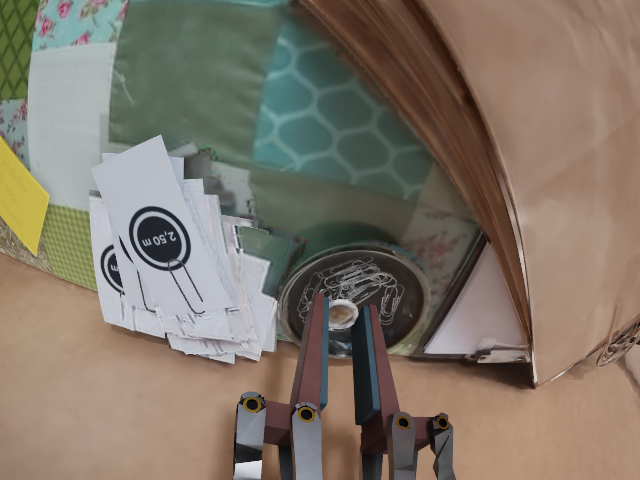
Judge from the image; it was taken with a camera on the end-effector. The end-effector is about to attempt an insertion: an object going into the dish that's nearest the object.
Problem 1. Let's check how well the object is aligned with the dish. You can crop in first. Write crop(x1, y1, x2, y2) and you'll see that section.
crop(140, 60, 490, 410)
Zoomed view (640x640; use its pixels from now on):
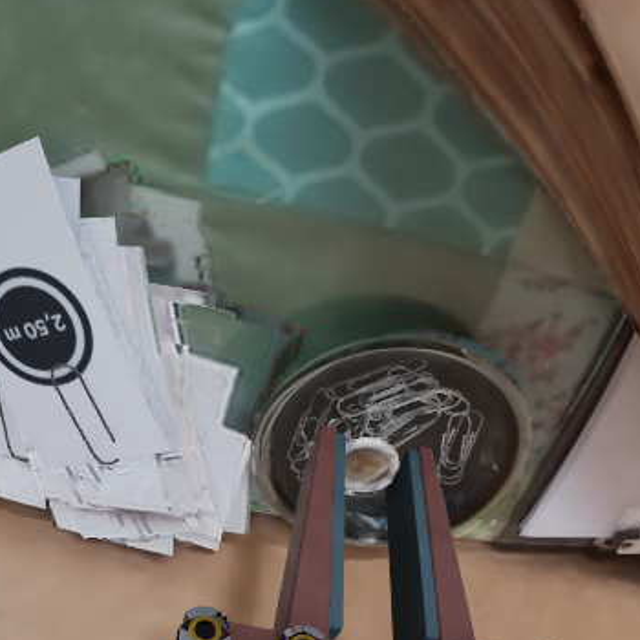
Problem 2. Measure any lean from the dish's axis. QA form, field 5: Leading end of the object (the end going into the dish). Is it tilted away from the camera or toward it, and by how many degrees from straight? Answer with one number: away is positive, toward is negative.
4.1°
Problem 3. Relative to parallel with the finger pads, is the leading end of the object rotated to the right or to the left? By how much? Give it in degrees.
Hard to tell from this view: somewhere between 37.0 deg left and 25.0 deg right. I'd look again from closer, or from another side.
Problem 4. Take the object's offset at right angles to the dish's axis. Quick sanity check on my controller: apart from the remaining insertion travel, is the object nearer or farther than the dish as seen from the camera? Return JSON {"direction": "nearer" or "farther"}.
{"direction": "nearer"}
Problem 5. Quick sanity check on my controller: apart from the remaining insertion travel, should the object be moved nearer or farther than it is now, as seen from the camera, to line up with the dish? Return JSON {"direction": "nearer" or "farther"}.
{"direction": "farther"}
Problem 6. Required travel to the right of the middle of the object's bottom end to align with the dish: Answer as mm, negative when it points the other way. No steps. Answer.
9
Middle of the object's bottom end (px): (365,463)
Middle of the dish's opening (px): (394,463)
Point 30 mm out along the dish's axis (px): (405,538)
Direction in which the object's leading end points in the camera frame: [0.01, -0.45, 0.89]
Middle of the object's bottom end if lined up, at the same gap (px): (397,482)
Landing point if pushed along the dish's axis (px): (363,444)
